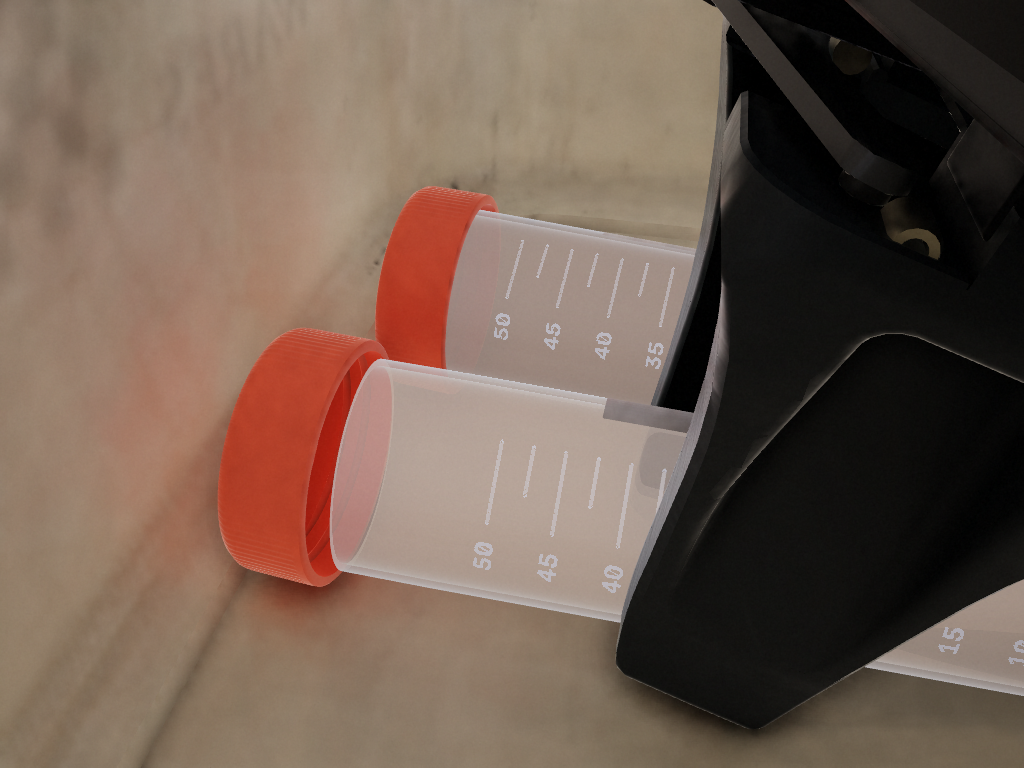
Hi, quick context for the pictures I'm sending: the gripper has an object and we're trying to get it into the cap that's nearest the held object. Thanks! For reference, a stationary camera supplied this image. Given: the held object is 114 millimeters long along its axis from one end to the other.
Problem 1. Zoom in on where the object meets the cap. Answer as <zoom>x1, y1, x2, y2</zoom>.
<zoom>240, 240, 720, 720</zoom>
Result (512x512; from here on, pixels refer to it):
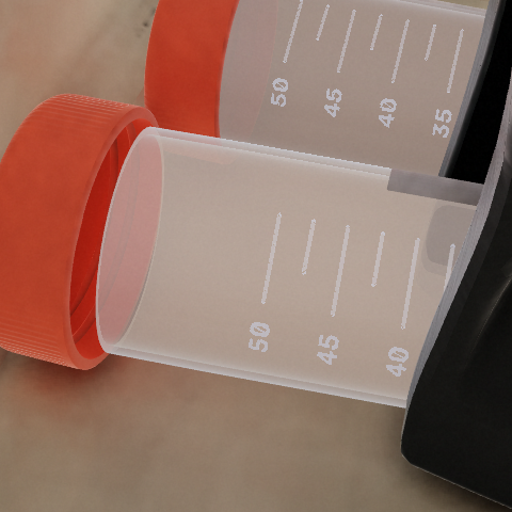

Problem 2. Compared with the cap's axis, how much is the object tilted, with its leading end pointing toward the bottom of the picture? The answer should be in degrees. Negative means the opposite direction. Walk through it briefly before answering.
Leading end at (132, 239)
30 mm back along its center line: (359, 280)
If it were straight, that would be at (356, 288)
The difference has a component of 8.6 px toward the top of the picture
At about 7.92 px/mm, that's 8.6 / 7.92 = 1.1 mm
Its back end leans asin(1.1 / 30) = 2° that way, so its leading end points toward the bottom of the picture
Answer: 2

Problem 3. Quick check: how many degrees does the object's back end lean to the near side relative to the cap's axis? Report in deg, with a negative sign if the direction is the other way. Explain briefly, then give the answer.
If it were straight, the object would be seen about 73° from end-on
It's seen about 77° from end-on
Its back end leans 77 - 73 = 4° to the far side, so its leading end points to the near side
Answer: -4
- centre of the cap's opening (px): (119, 238)
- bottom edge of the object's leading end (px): (110, 353)
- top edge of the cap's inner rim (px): (147, 118)
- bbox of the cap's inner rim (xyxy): [69, 119, 161, 357]
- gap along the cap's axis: 1.8 mm
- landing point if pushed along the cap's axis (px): (119, 236)
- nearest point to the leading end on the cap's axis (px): (132, 241)
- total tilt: 4°
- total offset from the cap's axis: 0.2 mm
